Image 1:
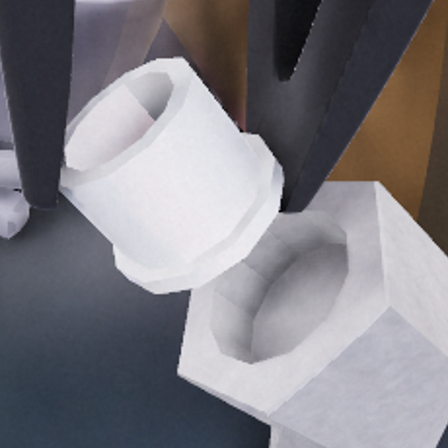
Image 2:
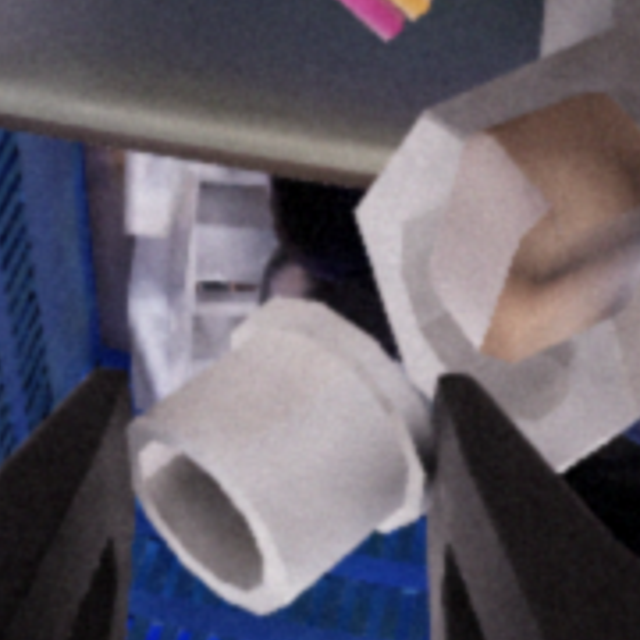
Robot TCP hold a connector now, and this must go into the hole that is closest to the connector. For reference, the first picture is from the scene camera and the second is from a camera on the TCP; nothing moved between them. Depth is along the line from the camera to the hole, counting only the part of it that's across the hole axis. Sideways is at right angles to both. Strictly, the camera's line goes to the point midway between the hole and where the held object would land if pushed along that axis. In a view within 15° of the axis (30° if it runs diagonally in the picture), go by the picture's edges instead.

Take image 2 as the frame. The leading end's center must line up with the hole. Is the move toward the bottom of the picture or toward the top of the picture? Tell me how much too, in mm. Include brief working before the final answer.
Leading end at [341, 409], hole at [481, 308]
Gap along the axis ≈ 18.3 mm
Pushed straight in, it lands at [490, 326]
Its miss has a component of 20.4 px toward the bottom of the picture
Scale that way ≈ 10.27 px/mm
Offset = 20.4 / 10.27 = 2.0 mm
Final answer: up, 2.0 mm

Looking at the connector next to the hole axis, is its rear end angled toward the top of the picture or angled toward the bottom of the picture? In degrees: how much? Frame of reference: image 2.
down, 9°

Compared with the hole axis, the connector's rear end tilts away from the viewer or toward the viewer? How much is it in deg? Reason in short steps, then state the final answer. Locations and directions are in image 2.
If it were straight, the connector would be seen about 64° from end-on
It's seen about 60° from end-on
Its rear end leans 64 - 60 = 4° toward the viewer, so its leading end points away from the viewer
Final answer: toward, 4°
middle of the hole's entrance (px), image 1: [275, 283]
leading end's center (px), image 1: [200, 214]
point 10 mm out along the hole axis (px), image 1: [231, 249]
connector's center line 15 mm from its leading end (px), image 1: [129, 132]
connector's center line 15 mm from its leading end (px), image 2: [219, 503]
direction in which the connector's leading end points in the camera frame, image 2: [0.70, -0.38, 0.61]
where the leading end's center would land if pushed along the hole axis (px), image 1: [286, 281]

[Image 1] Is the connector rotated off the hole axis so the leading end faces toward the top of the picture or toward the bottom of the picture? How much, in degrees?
down, 9°
